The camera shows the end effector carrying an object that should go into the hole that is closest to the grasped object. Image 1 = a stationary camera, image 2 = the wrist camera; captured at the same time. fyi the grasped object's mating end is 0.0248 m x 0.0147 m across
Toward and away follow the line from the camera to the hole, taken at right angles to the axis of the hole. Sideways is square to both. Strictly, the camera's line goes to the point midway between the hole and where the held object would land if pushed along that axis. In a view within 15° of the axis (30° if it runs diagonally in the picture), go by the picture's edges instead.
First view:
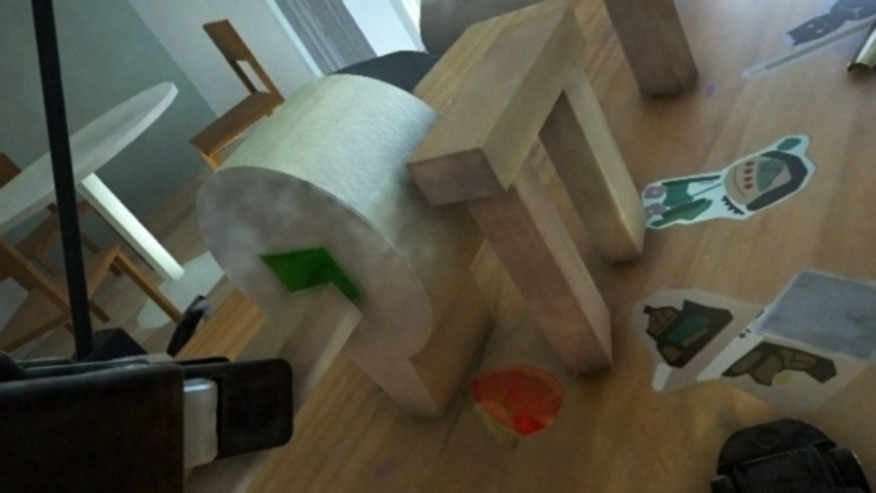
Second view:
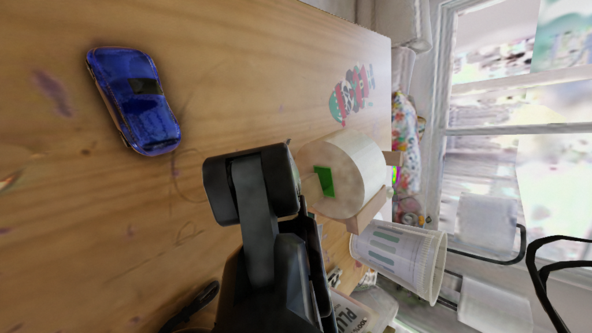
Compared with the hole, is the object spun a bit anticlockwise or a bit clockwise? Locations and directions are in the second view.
anticlockwise

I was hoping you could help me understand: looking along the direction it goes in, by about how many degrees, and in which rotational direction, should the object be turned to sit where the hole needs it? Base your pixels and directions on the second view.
8.4° clockwise

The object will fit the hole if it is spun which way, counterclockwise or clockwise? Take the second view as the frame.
clockwise

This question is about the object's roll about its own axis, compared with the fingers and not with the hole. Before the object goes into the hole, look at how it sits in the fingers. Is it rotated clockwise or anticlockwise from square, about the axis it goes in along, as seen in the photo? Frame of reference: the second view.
It's rotated anticlockwise from square.

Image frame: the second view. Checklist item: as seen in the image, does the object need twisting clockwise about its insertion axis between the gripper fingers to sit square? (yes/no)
Yes

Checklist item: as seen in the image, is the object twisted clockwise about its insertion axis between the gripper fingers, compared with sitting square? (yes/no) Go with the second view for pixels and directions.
No

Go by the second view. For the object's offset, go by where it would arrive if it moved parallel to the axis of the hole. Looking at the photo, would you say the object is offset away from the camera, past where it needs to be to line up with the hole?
Yes

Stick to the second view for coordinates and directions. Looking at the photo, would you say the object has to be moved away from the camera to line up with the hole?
No
